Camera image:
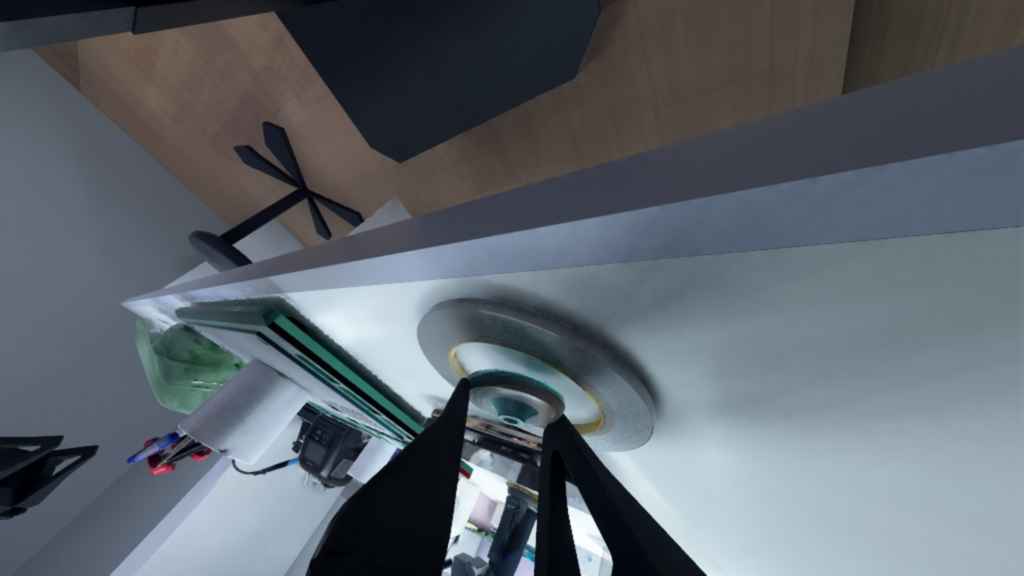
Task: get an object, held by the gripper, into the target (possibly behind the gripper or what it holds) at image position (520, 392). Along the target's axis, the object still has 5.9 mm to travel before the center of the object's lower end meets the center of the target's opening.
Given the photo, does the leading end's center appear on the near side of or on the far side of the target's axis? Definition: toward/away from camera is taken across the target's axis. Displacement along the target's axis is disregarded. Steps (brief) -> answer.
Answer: Leading end at (515, 388), target at (520, 392)
Gap along the axis ≈ 5.9 mm
Pushed straight in, it lands at (521, 376)
Its miss has a component of 14.5 px to the near side
Scale that way ≈ 0.82 px/mm
Offset = 14.5 / 0.82 = 17.7 mm
=> Near side
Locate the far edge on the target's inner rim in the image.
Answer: (510, 414)
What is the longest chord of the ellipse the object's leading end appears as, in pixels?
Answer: 95 px
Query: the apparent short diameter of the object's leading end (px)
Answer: 36 px
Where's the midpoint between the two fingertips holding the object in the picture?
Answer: (508, 405)
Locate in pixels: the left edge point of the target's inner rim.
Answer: (449, 358)
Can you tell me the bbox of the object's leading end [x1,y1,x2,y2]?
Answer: [470, 365, 563, 407]
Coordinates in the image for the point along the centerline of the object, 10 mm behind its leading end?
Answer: (510, 411)
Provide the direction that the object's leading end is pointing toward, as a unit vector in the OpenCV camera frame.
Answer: [0.23, -0.75, 0.62]
